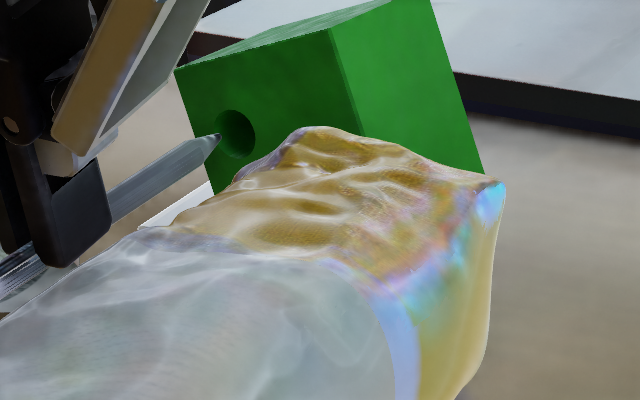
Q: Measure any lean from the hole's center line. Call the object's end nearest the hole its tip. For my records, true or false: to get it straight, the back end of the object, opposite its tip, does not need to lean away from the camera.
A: True

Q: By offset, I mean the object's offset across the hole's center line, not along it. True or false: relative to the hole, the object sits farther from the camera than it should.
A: False

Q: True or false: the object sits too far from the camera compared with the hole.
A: False

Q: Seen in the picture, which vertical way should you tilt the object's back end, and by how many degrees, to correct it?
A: Up, 6°

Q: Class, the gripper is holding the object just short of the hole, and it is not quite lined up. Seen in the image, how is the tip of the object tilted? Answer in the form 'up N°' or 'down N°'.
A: up 6°

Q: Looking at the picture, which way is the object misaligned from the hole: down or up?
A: Up
